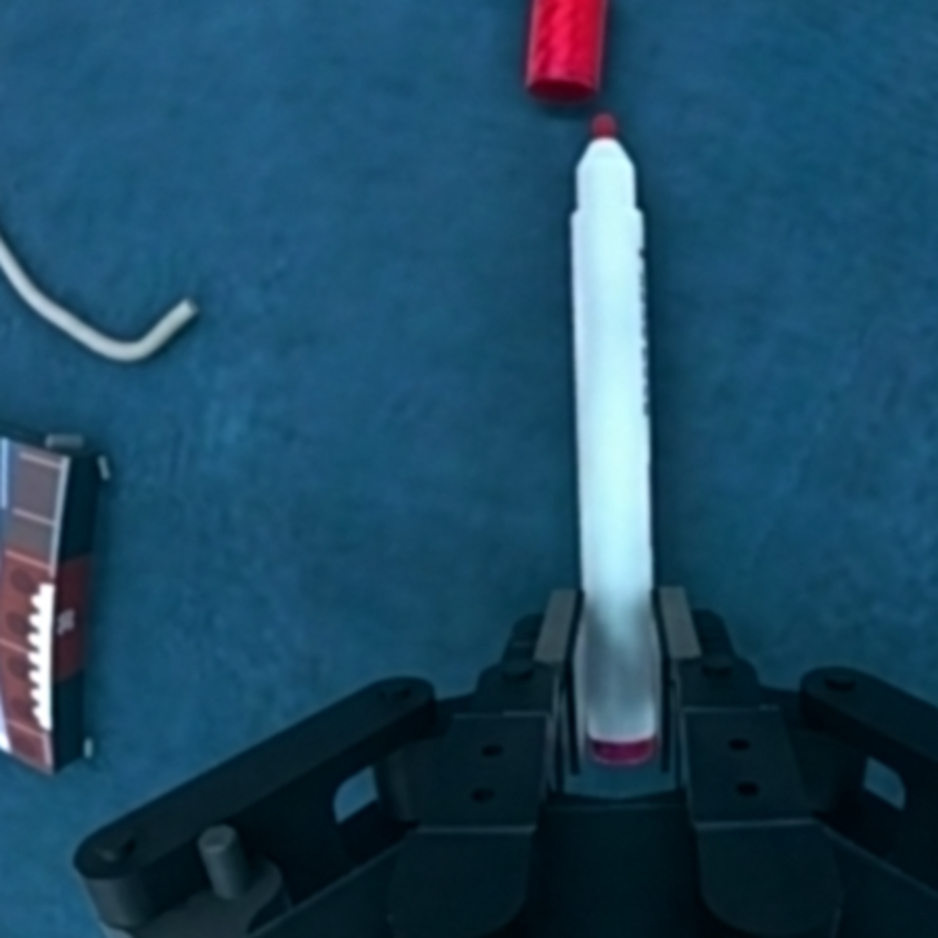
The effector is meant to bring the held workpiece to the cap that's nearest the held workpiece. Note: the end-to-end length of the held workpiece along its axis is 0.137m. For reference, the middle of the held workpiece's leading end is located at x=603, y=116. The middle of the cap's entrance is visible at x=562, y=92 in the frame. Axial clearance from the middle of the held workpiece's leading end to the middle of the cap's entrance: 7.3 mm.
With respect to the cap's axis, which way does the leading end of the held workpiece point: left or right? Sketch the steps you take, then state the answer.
Leading end at x=603, y=116
50 mm back along its center line: x=610, y=335
If it were straight, that would be at x=588, y=339
The difference has a component of 20.1 px right
At about 4.86 px/mm, that's 20.1 / 4.86 = 4.1 mm
Its tail end leans asin(4.1 / 50) = 5° that way, so its leading end points left
So: left
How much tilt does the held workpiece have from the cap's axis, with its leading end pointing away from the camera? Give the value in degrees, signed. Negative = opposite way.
9
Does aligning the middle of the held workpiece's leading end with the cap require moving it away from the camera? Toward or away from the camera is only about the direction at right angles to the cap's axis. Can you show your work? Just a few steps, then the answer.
Leading end at x=603, y=116, cap at x=562, y=92
Gap along the axis ≈ 7.3 mm
Pushed straight in, it lands at x=605, y=86
Its miss has a component of 8.3 px toward the camera
Scale that way ≈ 1.54 px/mm
Offset = 8.3 / 1.54 = 5.4 mm
So: yes
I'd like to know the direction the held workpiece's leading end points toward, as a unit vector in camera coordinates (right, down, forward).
[-0.03, -0.99, -0.13]
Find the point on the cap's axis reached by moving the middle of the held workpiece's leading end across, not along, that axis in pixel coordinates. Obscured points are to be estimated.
x=559, y=121
